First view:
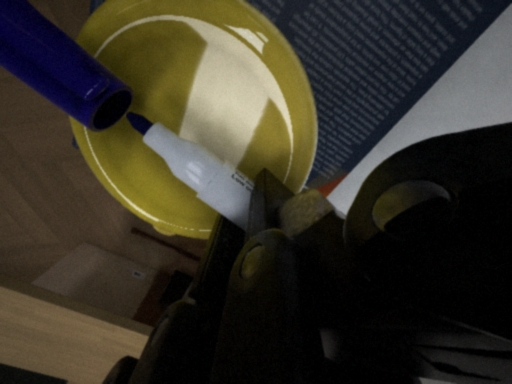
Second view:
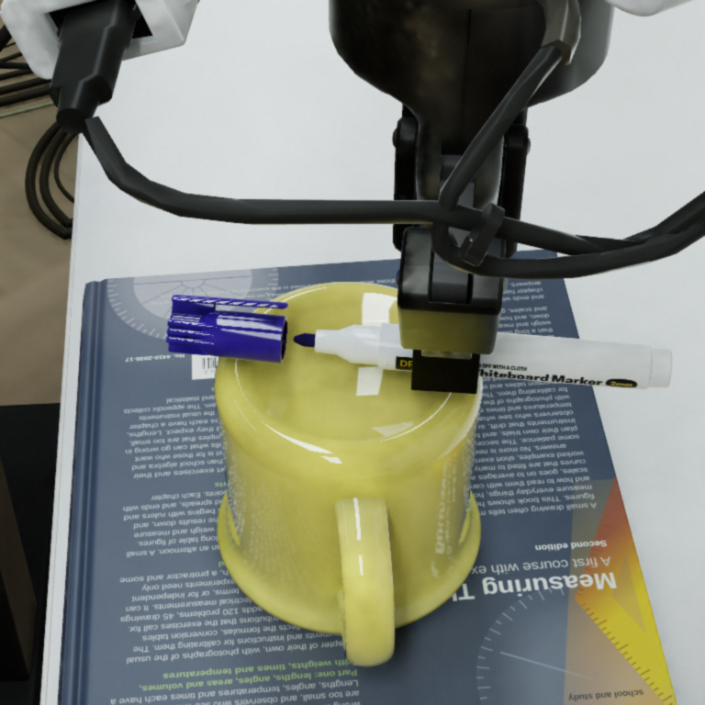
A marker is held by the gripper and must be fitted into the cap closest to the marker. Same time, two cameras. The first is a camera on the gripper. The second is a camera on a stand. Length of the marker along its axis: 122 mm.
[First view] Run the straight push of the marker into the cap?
Yes. It's lined up and straight, so guide it straight in.
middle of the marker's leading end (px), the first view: [126, 113]
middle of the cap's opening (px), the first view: [113, 110]
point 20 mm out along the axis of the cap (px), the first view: [177, 158]
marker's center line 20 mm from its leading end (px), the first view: [188, 160]
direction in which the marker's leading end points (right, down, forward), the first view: [-0.74, -0.60, -0.30]
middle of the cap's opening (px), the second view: [284, 339]
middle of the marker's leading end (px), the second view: [293, 338]
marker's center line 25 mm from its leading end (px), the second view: [369, 345]
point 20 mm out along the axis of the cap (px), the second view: [345, 345]
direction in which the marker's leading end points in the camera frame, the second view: [-0.99, -0.08, 0.06]
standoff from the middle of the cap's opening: 3 mm
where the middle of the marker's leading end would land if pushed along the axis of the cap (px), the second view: [284, 338]
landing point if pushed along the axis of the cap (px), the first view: [117, 105]
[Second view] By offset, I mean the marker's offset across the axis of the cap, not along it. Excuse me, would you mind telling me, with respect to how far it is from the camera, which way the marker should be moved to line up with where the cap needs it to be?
Nearer the camera
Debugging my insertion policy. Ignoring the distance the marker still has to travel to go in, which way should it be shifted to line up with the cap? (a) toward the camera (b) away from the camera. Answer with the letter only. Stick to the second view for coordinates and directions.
a
